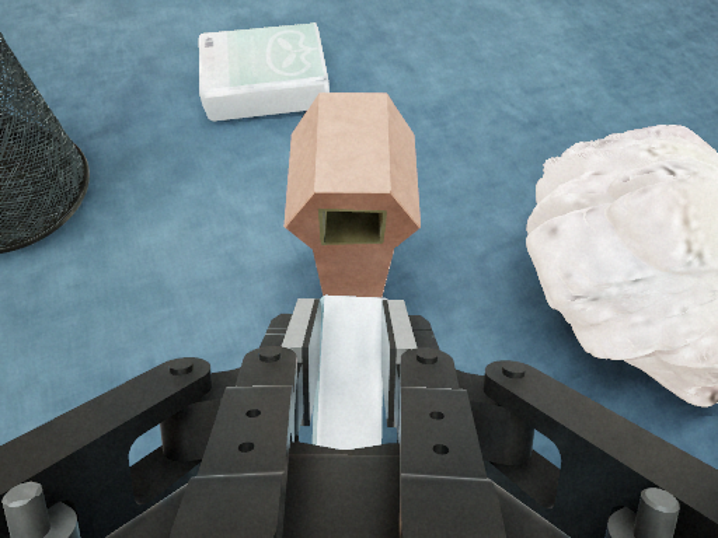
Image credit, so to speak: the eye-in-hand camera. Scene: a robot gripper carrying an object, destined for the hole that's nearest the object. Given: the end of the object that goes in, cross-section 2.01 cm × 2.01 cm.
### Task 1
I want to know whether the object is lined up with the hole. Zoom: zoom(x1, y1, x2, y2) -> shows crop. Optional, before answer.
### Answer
zoom(200, 190, 510, 500)
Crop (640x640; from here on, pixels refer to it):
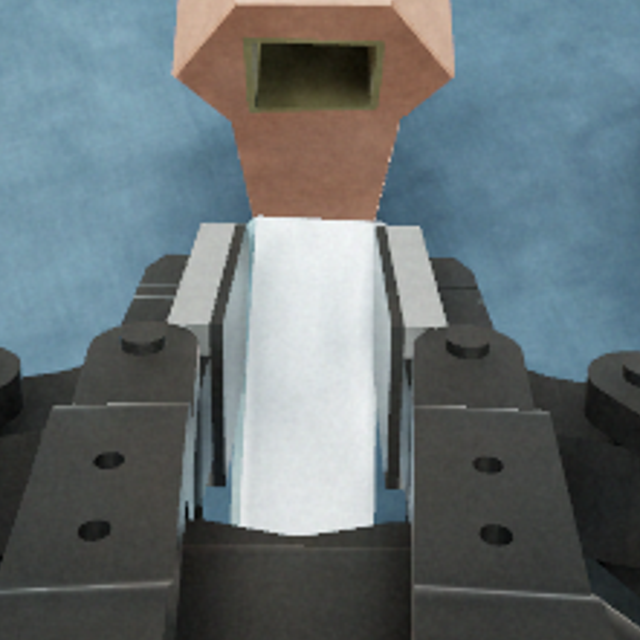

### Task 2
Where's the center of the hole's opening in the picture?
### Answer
[313, 77]

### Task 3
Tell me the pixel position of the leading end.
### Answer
[310, 225]

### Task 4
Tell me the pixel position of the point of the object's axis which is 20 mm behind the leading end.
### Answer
[309, 353]

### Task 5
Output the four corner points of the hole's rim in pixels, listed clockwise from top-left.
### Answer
[249, 42], [377, 43], [371, 109], [256, 108]

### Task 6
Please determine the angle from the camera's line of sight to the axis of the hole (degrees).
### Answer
57°

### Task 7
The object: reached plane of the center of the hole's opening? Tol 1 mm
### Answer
No

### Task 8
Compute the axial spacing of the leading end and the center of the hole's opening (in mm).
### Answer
28 mm

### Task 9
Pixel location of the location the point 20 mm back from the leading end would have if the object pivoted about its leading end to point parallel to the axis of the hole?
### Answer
[309, 347]

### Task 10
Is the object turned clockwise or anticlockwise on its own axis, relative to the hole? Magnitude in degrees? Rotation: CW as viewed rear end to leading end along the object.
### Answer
Clockwise, 11°

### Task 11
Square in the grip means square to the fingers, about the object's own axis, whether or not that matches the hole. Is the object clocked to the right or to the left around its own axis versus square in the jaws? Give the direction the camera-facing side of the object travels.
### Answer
Right

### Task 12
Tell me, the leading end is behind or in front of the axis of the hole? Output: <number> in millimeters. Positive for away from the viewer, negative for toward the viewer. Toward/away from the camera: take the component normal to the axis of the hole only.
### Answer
0

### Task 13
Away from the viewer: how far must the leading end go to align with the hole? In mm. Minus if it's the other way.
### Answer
0

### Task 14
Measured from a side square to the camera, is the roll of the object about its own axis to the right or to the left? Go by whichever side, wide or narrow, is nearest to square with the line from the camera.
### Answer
Right

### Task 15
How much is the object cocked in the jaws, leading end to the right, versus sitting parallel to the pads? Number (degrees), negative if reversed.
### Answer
0

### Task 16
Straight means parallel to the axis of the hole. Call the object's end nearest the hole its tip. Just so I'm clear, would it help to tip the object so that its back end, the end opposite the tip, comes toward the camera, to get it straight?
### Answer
Yes

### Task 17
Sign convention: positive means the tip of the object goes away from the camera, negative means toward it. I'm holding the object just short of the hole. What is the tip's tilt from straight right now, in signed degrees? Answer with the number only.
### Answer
-11
